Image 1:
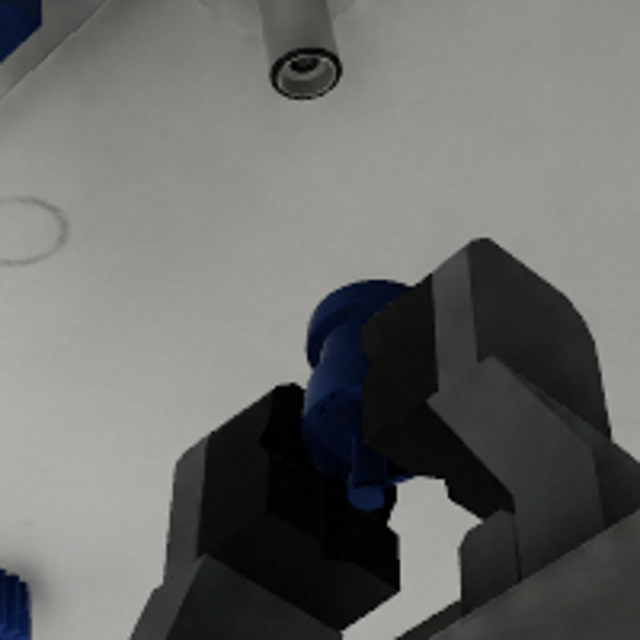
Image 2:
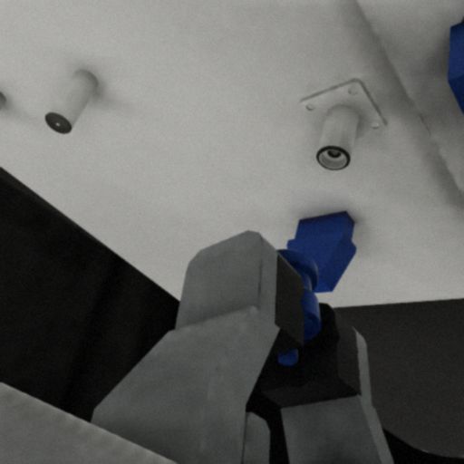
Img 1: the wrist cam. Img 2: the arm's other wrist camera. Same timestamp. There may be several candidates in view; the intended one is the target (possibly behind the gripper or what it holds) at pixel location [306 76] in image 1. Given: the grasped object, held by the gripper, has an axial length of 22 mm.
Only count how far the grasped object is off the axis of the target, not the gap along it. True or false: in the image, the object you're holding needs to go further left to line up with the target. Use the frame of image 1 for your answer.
True
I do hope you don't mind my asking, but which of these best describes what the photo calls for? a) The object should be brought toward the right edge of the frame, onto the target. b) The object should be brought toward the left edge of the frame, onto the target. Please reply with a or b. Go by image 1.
b
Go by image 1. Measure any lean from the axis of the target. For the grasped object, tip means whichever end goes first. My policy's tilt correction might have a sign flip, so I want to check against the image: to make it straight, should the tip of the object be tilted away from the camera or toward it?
The tip should be tilted toward the camera.
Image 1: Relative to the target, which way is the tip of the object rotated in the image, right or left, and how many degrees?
Right, 10 degrees
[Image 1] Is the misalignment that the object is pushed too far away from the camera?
Yes
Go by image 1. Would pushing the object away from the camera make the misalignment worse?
Yes
